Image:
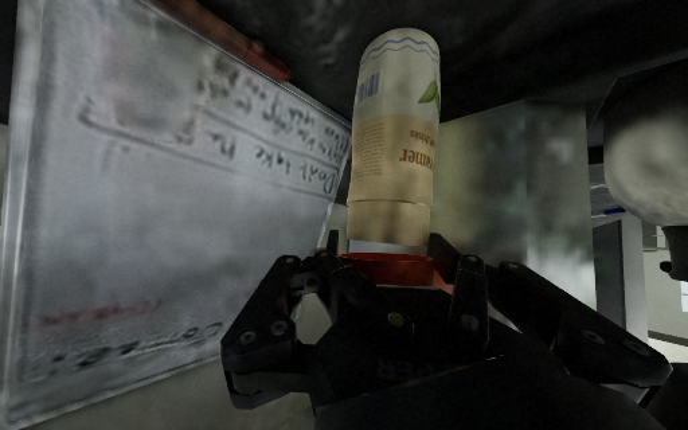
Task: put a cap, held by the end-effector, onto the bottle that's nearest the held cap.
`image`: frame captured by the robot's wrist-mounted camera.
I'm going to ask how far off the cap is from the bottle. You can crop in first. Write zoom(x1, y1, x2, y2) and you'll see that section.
zoom(290, 140, 490, 340)
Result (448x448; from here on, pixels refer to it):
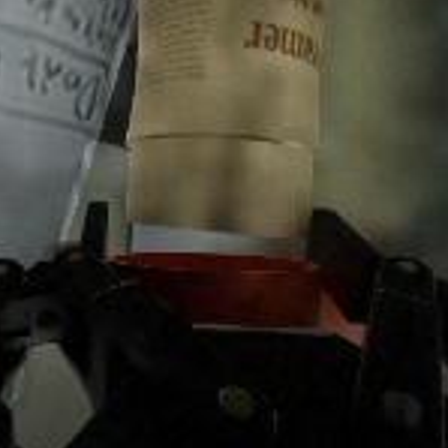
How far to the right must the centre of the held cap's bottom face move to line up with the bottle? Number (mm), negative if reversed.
0.4
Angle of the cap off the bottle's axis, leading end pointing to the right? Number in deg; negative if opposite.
-3.6
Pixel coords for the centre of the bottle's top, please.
(211, 229)
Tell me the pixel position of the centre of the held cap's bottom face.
(208, 259)
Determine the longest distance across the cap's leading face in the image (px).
217 px
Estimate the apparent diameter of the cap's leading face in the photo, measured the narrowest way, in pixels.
19 px
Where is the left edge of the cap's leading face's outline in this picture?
(106, 255)
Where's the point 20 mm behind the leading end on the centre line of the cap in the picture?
(208, 317)
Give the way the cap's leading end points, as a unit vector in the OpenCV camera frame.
[0.02, -0.99, 0.11]
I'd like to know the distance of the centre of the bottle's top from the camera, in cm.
17.8 cm
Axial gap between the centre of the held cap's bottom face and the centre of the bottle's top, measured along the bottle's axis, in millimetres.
10.6 mm
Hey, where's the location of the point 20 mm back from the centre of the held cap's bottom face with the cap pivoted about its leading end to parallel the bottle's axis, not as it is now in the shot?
(205, 316)
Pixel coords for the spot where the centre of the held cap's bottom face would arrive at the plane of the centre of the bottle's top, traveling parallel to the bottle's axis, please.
(210, 229)
